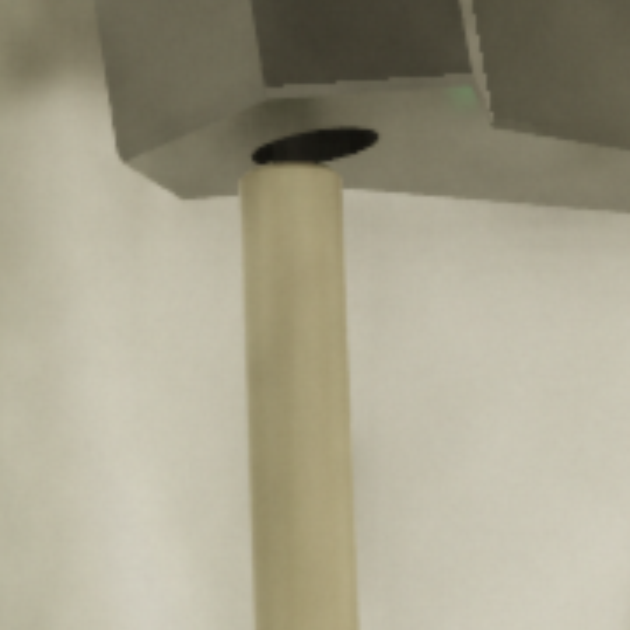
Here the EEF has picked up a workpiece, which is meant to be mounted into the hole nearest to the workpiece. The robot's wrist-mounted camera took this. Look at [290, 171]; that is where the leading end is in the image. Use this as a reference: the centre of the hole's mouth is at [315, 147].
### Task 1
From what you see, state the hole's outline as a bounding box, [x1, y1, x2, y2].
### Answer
[251, 127, 379, 166]

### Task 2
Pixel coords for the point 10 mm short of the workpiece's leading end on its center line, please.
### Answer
[296, 357]

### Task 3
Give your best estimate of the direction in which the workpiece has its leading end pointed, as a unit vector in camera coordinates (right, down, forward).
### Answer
[-0.04, -0.99, 0.11]

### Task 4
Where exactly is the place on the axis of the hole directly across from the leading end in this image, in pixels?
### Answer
[322, 187]

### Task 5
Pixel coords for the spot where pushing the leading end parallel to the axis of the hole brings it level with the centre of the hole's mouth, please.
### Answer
[283, 129]

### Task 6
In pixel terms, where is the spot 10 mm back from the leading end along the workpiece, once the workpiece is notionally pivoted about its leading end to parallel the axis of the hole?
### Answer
[320, 354]

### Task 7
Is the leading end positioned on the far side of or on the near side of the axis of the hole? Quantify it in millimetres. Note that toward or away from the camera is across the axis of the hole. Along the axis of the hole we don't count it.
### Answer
5.0 mm to the near side

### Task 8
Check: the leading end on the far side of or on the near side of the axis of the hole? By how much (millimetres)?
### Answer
5.0 mm to the near side

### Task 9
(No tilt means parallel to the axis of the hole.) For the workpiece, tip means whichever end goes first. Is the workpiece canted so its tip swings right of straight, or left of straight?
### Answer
Right

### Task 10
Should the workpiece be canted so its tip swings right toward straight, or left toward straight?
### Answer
Left
